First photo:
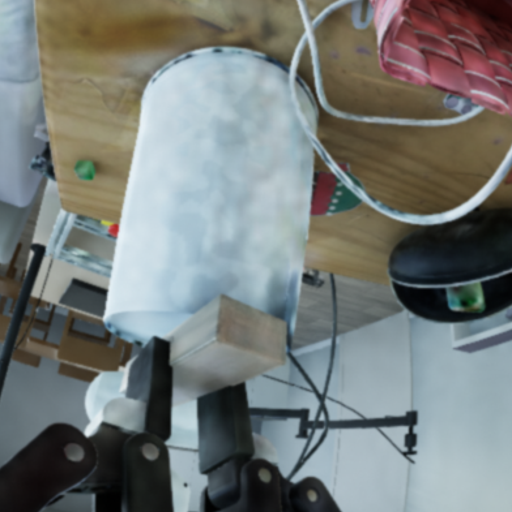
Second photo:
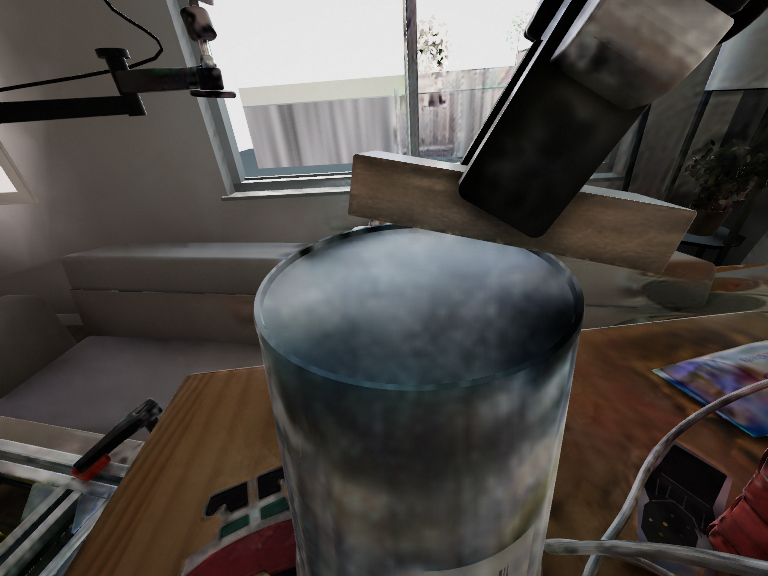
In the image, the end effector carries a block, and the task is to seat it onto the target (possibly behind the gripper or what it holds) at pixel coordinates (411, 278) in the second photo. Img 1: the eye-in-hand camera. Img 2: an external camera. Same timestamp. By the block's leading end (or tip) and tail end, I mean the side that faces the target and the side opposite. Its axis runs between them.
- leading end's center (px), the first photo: (192, 347)
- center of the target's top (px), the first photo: (196, 338)
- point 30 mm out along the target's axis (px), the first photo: (186, 405)
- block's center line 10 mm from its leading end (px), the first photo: (188, 371)
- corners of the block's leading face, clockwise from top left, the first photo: (126, 361), (221, 292), (287, 321), (175, 379)
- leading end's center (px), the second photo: (490, 230)
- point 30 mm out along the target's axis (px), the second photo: (407, 162)
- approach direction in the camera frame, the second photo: [0.07, 0.86, 0.51]
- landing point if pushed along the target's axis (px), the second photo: (487, 261)
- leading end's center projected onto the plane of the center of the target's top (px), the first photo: (196, 322)

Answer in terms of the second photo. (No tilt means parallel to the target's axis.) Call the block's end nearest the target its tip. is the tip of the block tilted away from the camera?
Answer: no

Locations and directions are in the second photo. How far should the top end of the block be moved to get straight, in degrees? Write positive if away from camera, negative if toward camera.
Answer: -6.1°

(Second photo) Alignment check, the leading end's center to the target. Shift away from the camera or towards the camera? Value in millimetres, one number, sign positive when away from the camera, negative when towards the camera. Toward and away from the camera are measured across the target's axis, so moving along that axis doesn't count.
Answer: -12

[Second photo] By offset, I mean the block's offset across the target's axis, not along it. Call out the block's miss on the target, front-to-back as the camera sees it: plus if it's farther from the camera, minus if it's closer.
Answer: +12 mm

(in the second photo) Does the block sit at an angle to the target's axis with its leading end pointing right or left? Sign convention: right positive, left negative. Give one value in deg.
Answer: -10.8

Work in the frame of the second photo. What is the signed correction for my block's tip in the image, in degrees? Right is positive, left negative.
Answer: 10.8°
